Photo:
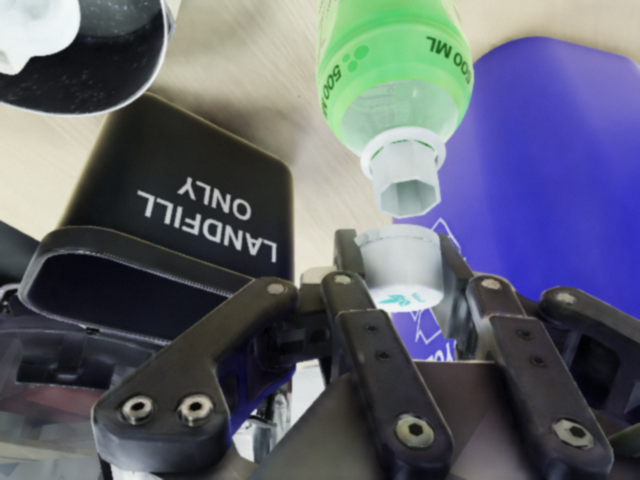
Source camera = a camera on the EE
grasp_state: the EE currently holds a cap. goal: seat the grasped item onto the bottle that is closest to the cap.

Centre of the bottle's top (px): [407, 198]
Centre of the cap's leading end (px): [395, 242]
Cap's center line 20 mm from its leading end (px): [398, 298]
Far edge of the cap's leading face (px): [397, 258]
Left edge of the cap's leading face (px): [352, 245]
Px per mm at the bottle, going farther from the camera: 1.7
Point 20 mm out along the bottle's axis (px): [413, 246]
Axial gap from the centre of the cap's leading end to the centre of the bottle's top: 16.4 mm
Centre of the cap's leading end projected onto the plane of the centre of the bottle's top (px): [391, 204]
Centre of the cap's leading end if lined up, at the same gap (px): [412, 236]
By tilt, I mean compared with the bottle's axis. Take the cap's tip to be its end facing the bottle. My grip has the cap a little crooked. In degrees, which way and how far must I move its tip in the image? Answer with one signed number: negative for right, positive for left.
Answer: 2°
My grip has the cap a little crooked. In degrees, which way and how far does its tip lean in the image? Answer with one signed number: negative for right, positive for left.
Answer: -2°
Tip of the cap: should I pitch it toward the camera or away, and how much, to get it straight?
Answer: Away, 8°
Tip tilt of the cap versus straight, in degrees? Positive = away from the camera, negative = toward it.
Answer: -8°
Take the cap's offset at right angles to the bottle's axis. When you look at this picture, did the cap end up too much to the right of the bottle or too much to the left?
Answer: left
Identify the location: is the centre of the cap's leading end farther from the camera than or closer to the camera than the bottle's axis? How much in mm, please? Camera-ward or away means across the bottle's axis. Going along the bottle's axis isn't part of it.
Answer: Farther, 2.4 mm
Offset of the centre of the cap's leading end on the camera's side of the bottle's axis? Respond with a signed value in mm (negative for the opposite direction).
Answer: -2.4
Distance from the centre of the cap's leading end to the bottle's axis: 6.4 mm
